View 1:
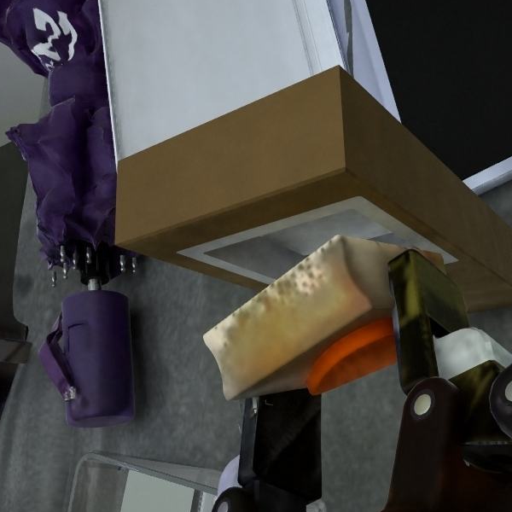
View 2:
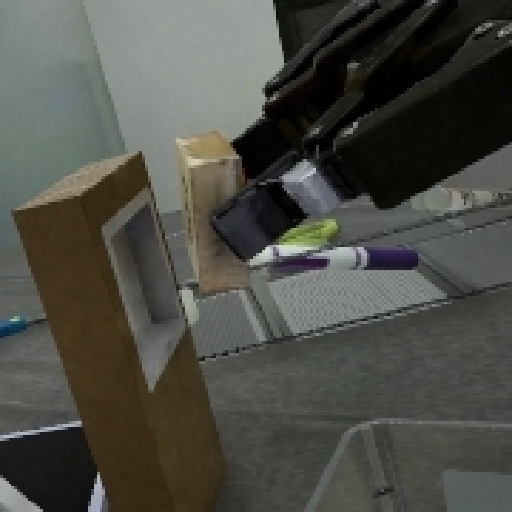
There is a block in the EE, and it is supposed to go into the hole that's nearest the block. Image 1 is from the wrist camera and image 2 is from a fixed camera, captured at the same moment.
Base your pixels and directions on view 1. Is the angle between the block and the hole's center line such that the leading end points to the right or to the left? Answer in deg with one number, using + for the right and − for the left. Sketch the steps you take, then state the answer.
Leading end at (326, 291)
20 mm back along its center line: (356, 359)
If it were straight, that would be at (330, 366)
The difference has a component of 26.3 px to the right
At about 3.89 px/mm, that's 26.3 / 3.89 = 6.8 mm
Its rear end leans asin(6.8 / 20) = 20° that way, so its leading end points to the left
Answer: -20
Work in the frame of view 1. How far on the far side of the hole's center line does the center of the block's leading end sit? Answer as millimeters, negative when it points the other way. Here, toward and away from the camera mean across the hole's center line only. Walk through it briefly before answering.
View 1: leading end at (326, 291), hole at (325, 256)
View 2: leading end at (187, 213), hole at (149, 283)
Let g be the gap along the axis, d the offset away from view 1's camera, and s the offset to the right in view 1
s ≈ -0.1 mm
In view 1 it looks 9.2 mm out along the axis: 0.95 g + 0.32 d = 9.2
In view 2 it looks -24.3 mm across the axis (down is positive): 0.97 d + 0.25 s = -24.3
Solving: g = 18.1 mm, d = -25.0 mm
Answer: -25.0
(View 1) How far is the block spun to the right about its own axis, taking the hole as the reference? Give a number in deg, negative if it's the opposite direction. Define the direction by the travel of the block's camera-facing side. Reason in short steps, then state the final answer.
Across its leading end, its midline runs from (266, 333) to (395, 243)
Matched to the hole, that would run from (261, 333) to (400, 244)
So it's rolled about 6° to the left
Answer: -6
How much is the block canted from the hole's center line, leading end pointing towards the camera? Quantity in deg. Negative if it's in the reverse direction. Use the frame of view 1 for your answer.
-4
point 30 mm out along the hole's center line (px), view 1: (330, 351)
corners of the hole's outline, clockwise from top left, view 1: (201, 253), (352, 208), (437, 260), (306, 290)
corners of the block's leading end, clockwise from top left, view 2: (174, 137), (188, 166), (202, 295), (187, 251)
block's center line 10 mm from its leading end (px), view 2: (213, 209)
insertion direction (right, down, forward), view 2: [-0.89, 0.15, 0.43]
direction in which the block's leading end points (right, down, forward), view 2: [-0.98, 0.14, 0.10]
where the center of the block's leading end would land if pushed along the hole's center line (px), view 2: (143, 222)
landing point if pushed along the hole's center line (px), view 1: (323, 226)
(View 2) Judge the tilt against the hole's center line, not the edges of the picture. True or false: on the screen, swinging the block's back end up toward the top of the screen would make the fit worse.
False
